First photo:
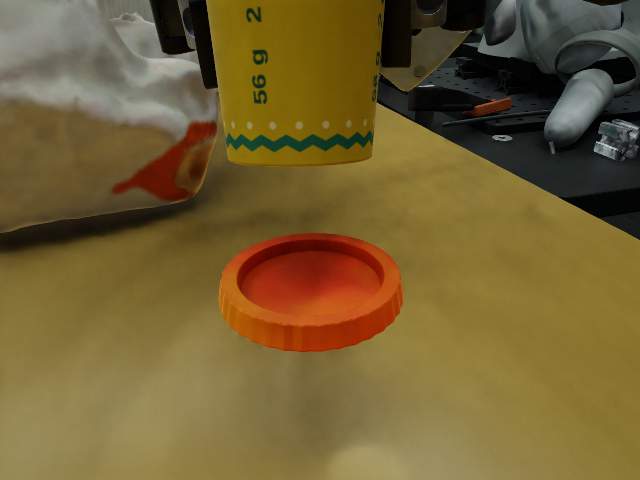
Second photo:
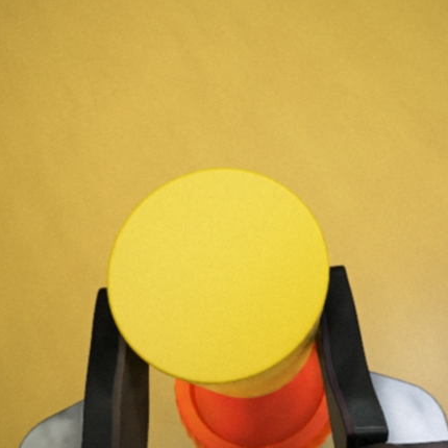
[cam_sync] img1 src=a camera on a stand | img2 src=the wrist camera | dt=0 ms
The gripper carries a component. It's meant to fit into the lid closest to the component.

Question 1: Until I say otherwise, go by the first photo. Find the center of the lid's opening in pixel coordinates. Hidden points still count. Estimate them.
(310, 272)
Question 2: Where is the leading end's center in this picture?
(300, 158)
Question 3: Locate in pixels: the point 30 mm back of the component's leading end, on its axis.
(296, 25)
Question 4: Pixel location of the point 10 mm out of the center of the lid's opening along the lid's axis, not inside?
(309, 239)
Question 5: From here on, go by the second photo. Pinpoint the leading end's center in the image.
(246, 327)
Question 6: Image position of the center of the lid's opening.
(256, 375)
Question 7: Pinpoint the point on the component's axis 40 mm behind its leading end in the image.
(223, 282)
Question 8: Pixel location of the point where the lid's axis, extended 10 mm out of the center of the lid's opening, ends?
(251, 362)
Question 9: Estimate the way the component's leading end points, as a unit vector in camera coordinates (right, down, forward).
[0.09, 0.39, 0.92]
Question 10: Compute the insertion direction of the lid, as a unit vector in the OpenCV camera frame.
[0.12, 0.57, 0.81]
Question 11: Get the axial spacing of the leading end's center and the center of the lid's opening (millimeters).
32.0 mm
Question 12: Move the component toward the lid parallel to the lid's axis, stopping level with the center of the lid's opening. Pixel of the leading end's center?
(262, 374)
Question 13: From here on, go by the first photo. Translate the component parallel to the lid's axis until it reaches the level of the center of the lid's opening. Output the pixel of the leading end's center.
(304, 272)
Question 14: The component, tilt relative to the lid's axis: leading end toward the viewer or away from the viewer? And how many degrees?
Toward, 12.4°
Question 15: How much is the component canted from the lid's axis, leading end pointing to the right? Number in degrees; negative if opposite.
-0.6
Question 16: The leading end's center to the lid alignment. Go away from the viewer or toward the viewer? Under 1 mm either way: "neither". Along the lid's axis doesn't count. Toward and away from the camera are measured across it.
neither
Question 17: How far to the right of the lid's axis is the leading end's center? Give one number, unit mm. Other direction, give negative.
-1.6
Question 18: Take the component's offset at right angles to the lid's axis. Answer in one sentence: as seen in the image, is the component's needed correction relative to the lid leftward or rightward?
Its needed correction is rightward.
